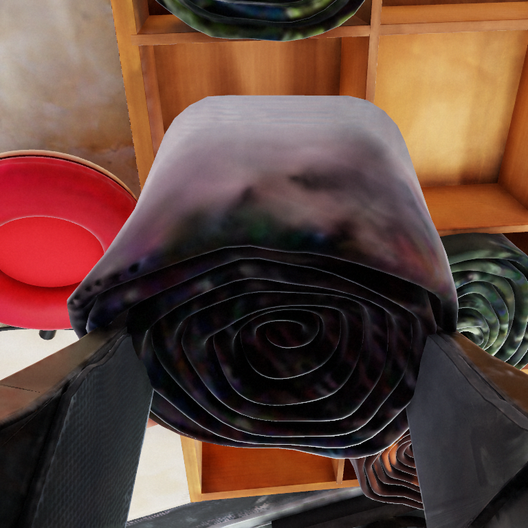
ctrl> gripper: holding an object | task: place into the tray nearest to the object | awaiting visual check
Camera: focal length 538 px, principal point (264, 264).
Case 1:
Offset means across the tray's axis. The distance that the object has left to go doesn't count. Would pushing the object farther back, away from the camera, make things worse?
Yes

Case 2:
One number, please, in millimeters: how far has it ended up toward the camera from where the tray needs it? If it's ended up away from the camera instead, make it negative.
-8.4 mm

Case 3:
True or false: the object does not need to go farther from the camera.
True

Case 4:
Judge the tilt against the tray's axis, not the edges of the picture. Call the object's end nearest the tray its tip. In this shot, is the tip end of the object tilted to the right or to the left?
It's tilted to the right.

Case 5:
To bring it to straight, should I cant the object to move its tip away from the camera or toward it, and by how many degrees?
Tip away from the camera, 7°

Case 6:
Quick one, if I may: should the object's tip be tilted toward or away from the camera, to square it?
Away

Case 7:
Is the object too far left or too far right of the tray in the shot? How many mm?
Right, 2.7 mm

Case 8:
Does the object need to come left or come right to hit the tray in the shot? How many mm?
Left, 2.7 mm
